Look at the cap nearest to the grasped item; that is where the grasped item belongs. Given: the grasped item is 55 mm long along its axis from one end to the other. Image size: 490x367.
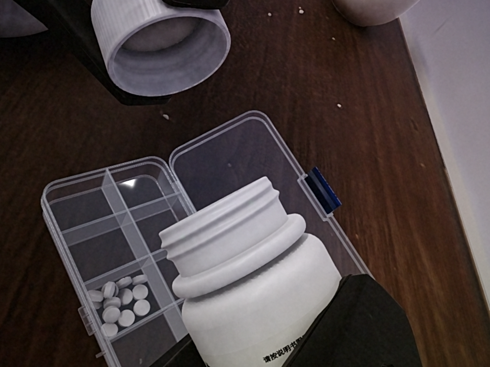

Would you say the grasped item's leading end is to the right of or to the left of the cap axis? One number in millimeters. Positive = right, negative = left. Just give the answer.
-2.8
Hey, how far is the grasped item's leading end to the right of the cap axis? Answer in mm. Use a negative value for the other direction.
-2.8
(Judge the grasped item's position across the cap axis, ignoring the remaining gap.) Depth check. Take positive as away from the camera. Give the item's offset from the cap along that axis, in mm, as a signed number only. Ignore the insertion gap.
-1.6
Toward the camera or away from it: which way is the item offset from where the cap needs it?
Toward
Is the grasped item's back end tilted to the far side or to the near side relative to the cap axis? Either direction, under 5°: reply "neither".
Far side
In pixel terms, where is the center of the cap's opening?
(172, 60)
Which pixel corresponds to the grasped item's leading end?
(213, 203)
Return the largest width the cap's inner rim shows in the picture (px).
116 px
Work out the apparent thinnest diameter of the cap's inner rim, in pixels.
71 px
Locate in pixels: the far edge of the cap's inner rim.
(182, 89)
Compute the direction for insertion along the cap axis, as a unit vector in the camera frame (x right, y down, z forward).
[-0.37, -0.90, 0.22]
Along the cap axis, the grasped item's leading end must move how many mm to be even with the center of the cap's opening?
36.0 mm
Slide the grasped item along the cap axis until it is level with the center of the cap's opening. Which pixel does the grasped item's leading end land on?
(159, 60)
